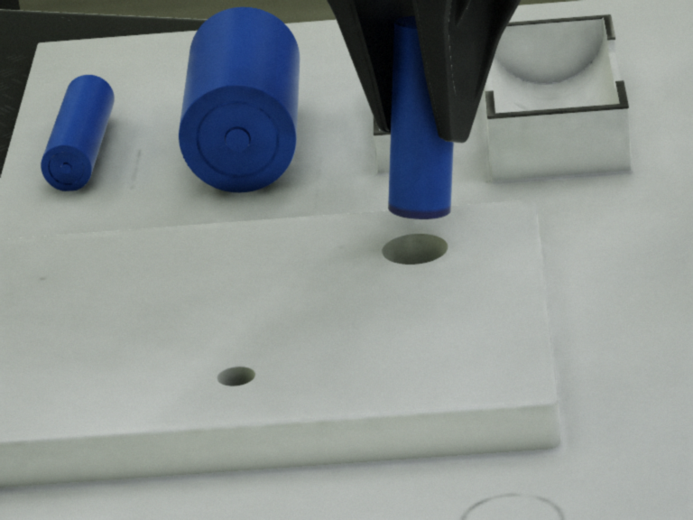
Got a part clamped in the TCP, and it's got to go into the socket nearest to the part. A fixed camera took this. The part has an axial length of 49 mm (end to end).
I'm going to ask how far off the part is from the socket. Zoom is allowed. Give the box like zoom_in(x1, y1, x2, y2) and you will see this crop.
zoom_in(260, 30, 540, 310)
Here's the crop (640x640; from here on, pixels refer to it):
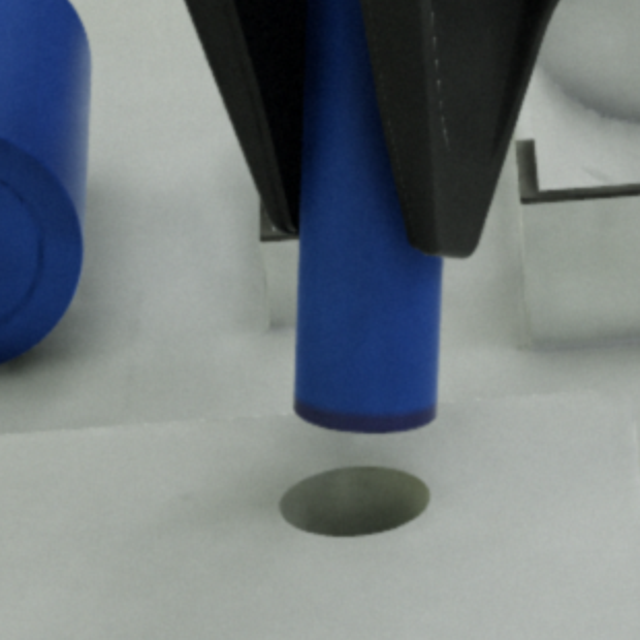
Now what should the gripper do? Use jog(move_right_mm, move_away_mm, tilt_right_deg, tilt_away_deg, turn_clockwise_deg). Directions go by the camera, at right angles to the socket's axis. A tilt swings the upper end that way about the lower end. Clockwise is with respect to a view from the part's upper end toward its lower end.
jog(-2.0, -3.0, -7, -11, 0)
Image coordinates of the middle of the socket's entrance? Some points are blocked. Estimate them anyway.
(354, 500)
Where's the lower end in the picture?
(365, 415)
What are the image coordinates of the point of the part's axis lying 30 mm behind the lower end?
(376, 153)
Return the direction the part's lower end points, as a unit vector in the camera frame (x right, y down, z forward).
[-0.03, 0.96, 0.28]
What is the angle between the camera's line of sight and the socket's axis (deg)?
63 degrees
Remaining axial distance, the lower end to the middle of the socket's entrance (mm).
9 mm
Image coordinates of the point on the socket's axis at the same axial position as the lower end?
(348, 429)
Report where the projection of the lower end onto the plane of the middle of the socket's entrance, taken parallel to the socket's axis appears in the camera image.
(371, 486)
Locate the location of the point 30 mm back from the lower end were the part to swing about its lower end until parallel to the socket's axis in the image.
(344, 172)
